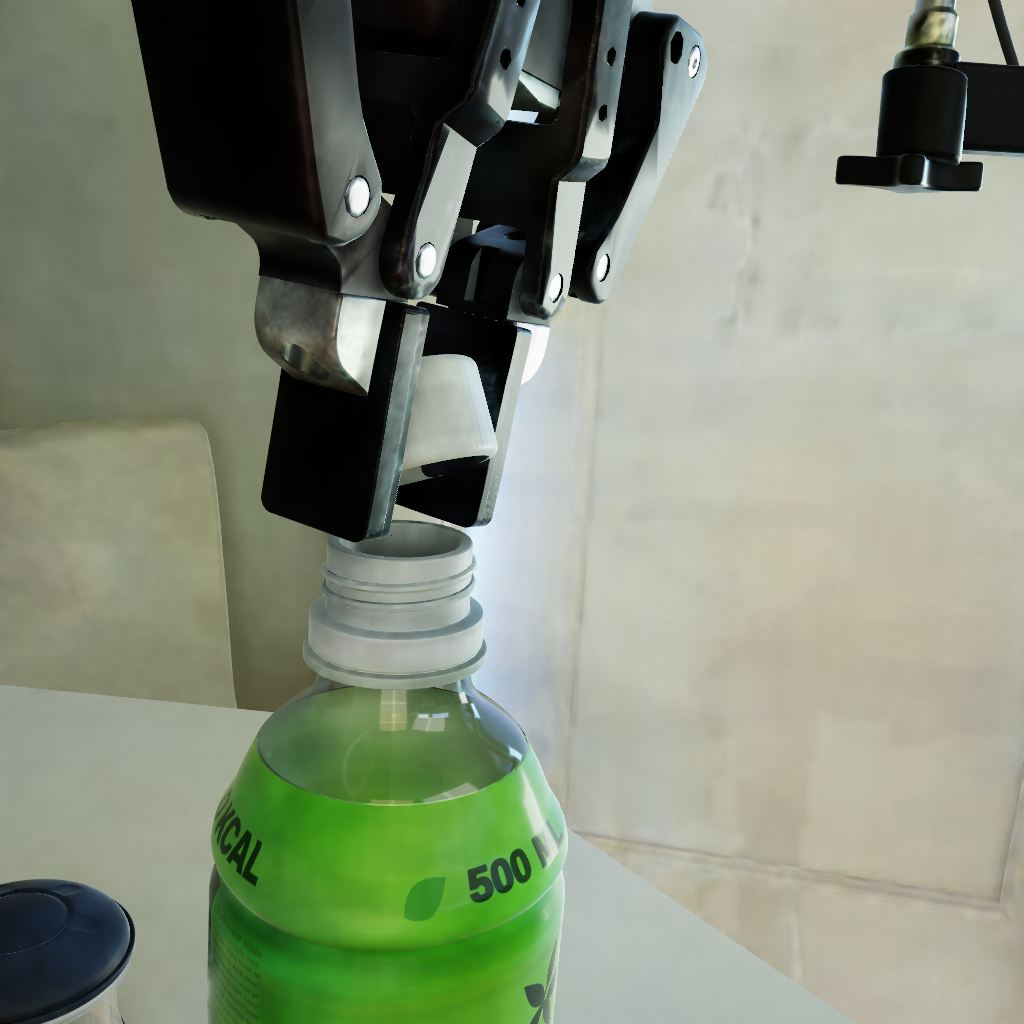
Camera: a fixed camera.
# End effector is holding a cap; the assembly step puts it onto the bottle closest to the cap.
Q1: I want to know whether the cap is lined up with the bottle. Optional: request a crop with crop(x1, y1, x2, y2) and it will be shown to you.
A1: crop(260, 360, 540, 640)
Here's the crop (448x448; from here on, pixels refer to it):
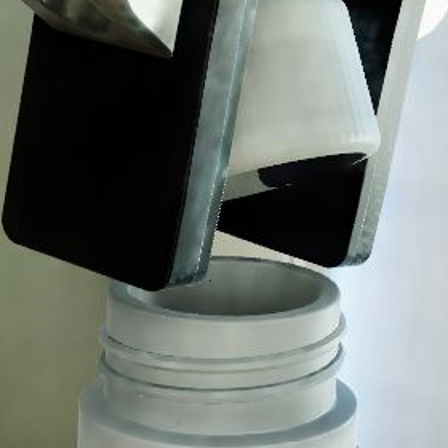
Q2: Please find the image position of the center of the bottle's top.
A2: (225, 285)
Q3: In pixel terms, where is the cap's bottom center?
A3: (247, 183)
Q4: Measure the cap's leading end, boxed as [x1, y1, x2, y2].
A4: [110, 148, 383, 218]
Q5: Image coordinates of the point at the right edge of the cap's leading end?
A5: (382, 151)
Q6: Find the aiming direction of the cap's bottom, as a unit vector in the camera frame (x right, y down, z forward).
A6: [0.24, 0.97, -0.04]
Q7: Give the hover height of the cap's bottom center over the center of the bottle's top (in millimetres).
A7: 11.5
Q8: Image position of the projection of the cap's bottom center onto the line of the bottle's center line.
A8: (228, 182)
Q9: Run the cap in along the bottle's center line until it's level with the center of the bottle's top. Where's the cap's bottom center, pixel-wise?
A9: (244, 287)
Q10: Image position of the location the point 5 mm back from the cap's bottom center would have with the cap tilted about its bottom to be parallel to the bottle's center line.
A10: (249, 138)
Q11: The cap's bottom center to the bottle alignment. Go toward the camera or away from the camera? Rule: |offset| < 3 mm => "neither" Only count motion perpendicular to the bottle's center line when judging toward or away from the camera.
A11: neither
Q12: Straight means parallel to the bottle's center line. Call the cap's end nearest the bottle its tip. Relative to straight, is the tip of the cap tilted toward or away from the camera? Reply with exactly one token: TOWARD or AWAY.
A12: TOWARD
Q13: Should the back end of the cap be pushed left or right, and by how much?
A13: Right, 15°
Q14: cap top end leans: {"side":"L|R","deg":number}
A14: {"side":"L","deg":15}
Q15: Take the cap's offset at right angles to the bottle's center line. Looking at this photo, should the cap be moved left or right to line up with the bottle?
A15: It should be moved left.
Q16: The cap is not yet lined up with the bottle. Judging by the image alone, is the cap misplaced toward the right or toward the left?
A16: Toward the right
